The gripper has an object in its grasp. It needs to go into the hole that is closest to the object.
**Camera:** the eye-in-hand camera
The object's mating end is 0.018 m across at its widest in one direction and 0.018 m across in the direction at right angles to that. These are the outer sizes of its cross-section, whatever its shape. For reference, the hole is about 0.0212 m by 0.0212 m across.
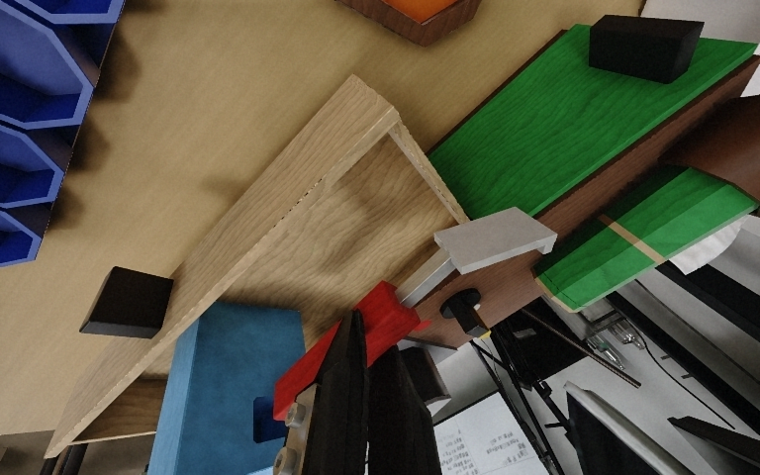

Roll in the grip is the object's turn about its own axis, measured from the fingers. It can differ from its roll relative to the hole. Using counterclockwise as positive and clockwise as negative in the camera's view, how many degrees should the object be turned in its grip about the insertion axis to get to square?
-12°

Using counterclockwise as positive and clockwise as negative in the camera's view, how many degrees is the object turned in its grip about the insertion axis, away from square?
+12°

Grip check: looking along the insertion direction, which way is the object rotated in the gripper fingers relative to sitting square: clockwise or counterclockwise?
Counterclockwise

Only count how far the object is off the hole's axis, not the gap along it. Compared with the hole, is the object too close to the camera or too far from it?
Too close

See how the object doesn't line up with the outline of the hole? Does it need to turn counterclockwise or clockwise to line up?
counterclockwise

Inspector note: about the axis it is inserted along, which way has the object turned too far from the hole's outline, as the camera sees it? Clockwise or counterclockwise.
clockwise

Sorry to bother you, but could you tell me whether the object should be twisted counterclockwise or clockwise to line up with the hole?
Counterclockwise

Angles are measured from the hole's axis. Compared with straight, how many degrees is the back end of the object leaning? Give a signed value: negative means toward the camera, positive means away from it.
+6°
